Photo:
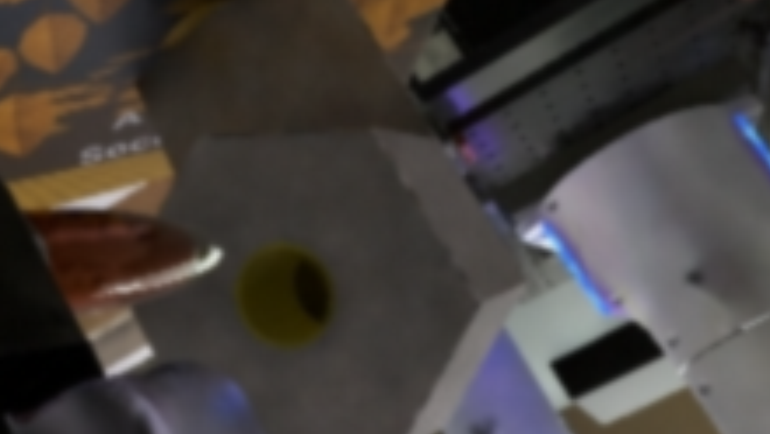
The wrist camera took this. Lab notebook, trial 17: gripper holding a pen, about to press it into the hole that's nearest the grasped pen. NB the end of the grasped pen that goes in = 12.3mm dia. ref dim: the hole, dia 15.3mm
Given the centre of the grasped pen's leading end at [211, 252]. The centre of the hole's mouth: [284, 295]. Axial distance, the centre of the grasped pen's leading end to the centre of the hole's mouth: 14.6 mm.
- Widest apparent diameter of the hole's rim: 95 px
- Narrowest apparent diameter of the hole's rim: 87 px
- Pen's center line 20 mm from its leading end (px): [149, 256]
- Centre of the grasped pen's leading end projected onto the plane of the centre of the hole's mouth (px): [248, 247]
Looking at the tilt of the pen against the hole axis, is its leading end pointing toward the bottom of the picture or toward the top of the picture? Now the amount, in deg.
1° down
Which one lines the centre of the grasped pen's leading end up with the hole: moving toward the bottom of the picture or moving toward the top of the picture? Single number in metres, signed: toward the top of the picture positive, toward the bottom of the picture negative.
-0.0086
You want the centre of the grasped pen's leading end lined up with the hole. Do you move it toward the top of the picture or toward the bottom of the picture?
Down
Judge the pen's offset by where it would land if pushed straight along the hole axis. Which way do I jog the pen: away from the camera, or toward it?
toward
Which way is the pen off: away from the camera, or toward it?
away
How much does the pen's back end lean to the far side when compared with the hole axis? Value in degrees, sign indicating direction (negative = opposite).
0
